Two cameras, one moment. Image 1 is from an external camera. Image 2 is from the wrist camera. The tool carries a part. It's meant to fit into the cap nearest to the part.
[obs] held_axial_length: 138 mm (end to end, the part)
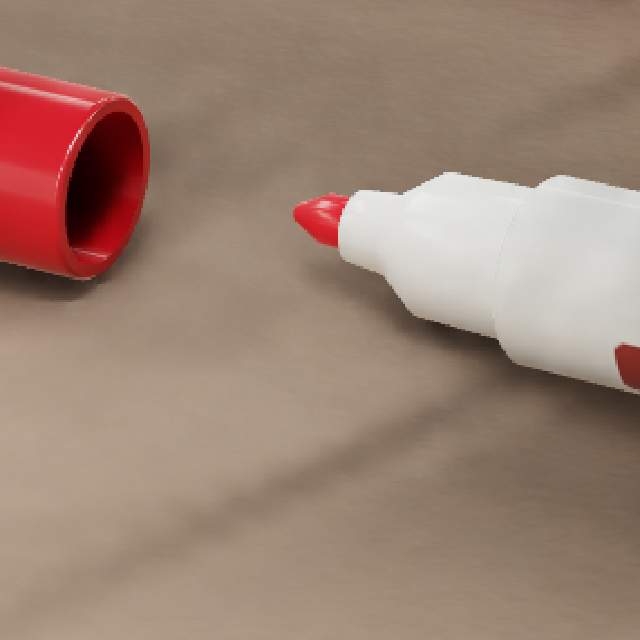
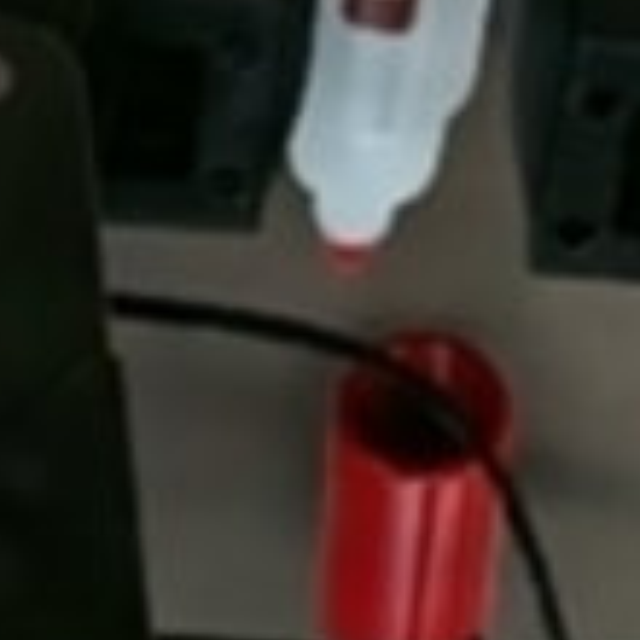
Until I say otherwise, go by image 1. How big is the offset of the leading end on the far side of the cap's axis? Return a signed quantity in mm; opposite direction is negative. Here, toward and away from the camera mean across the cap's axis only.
+8
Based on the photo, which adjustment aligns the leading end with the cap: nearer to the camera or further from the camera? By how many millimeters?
Nearer, 8 mm
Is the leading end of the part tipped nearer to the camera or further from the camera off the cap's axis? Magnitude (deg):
Further, 4°
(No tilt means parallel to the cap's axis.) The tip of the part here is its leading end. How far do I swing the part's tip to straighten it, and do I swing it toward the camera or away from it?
4°, toward the camera
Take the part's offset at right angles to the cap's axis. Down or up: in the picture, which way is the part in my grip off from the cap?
up
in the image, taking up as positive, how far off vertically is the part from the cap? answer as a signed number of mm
+2 mm
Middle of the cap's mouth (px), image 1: (105, 188)
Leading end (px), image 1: (298, 212)
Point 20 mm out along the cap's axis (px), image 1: (306, 235)
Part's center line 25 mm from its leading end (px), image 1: (548, 271)
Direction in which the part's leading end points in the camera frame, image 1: [-0.82, -0.21, 0.53]
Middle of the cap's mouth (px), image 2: (422, 403)
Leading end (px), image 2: (345, 261)
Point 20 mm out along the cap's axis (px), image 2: (437, 246)
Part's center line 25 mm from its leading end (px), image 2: (377, 57)
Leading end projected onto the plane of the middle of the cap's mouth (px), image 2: (338, 377)
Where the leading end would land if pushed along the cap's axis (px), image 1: (150, 177)
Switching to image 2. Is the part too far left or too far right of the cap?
left
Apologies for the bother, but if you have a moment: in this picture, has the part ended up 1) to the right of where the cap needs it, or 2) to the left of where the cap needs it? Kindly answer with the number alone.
2
